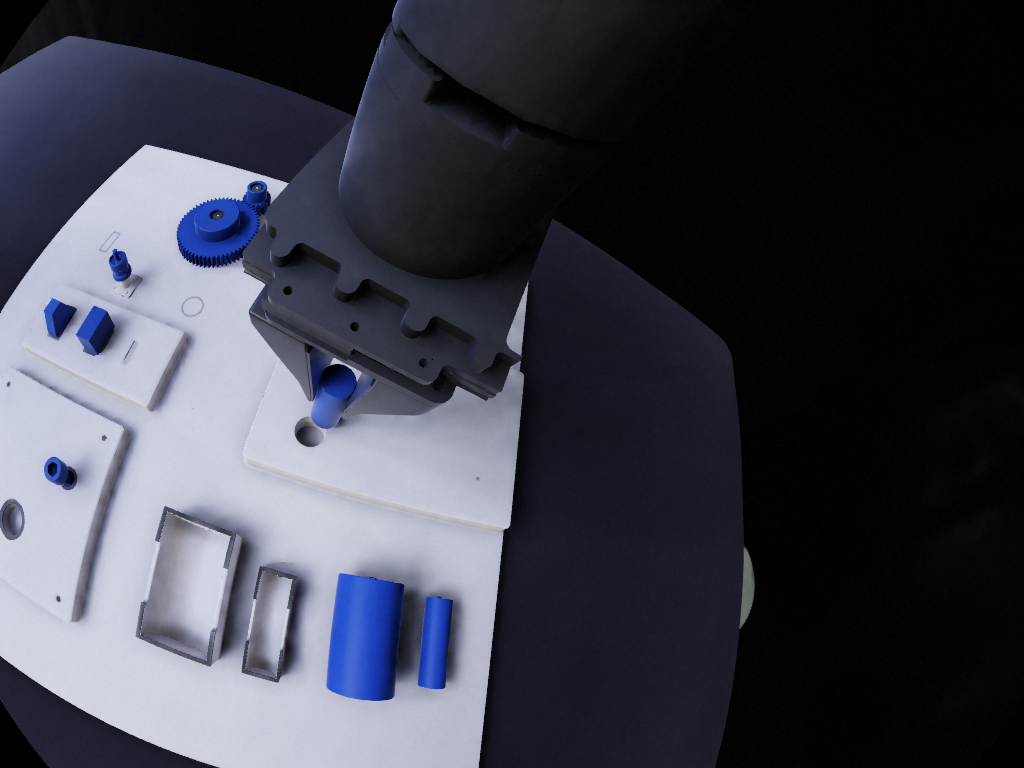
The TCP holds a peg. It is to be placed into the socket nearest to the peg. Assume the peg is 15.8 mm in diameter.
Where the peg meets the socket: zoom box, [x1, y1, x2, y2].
[240, 320, 380, 460]
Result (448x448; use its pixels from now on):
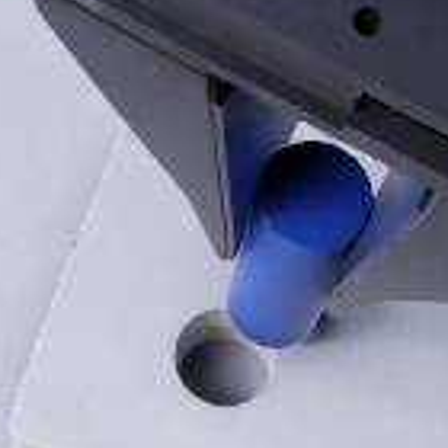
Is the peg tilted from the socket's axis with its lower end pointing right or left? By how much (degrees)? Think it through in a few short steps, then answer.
Lower end at (273, 302)
30 mm back along its center line: (296, 242)
If it were straight, that would be at (285, 223)
The difference has a component of 13.7 px right
At about 6.8 px/mm, that's 13.7 / 6.8 = 2.0 mm
Its top leans asin(2.0 / 30) = 4° that way, so its lower end points left
So: Left, 4°
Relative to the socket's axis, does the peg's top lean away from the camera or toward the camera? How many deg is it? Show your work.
If it were straight, the peg would be seen about 22° from end-on
It's seen about 18° from end-on
Its top leans 22 - 18 = 4° toward the camera, so its lower end points away from the camera
So: Toward, 4°
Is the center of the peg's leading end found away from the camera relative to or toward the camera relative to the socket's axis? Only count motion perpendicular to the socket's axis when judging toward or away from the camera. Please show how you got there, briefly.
Lower end at (273, 302), socket at (224, 356)
Gap along the axis ≈ 4.0 mm
Pushed straight in, it lands at (271, 311)
Its miss has a component of 50.5 px away from the camera
Scale that way ≈ 5.7 px/mm
Offset = 50.5 / 5.7 = 8.9 mm
So: Away
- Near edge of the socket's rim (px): (220, 406)
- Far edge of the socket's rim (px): (229, 308)
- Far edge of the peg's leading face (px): (278, 256)
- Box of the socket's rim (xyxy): [175, 308, 274, 405]
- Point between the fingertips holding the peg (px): (291, 247)
